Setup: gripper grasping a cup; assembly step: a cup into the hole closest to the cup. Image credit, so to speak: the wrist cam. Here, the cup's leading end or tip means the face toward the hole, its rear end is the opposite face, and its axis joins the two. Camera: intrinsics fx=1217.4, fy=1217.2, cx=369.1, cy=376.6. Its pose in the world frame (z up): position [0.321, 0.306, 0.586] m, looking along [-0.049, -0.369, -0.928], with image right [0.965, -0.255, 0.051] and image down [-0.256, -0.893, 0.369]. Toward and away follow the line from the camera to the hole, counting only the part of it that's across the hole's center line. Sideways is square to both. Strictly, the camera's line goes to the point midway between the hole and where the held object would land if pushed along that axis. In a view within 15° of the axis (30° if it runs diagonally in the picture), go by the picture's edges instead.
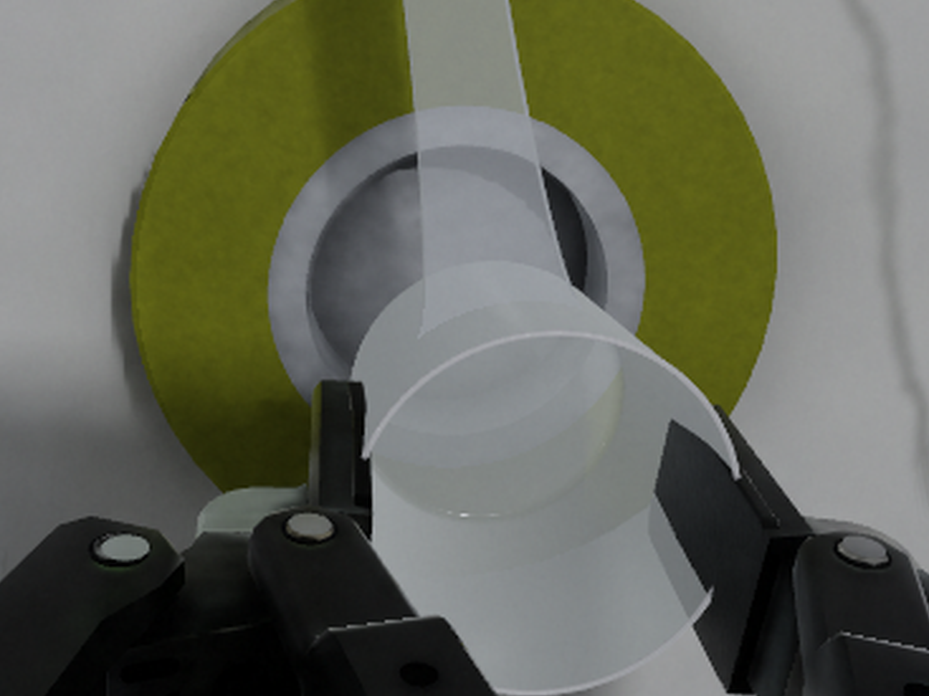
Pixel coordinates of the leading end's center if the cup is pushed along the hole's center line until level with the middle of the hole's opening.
(476, 366)
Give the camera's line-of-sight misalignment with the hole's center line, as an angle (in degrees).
19.2°
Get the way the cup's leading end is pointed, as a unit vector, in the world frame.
[-0.02, -0.07, -1.00]
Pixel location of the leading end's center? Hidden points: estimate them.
(486, 394)
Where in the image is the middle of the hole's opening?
(457, 296)
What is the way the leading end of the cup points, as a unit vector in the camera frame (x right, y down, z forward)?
[-0.05, -0.30, 0.95]
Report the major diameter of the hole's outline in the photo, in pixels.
304 px
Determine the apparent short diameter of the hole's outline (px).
285 px
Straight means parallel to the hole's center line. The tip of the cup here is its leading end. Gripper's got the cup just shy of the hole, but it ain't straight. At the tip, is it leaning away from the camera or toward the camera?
Away
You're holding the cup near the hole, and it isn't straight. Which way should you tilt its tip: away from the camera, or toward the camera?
toward
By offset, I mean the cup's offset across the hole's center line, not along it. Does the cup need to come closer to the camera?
Yes.
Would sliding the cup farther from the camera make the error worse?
Yes
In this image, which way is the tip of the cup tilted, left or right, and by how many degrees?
Left, 1.7 degrees
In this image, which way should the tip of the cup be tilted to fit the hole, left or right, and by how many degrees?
Right, 1.7 degrees
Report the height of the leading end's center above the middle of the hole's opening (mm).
12 mm
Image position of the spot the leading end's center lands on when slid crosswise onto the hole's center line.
(466, 321)
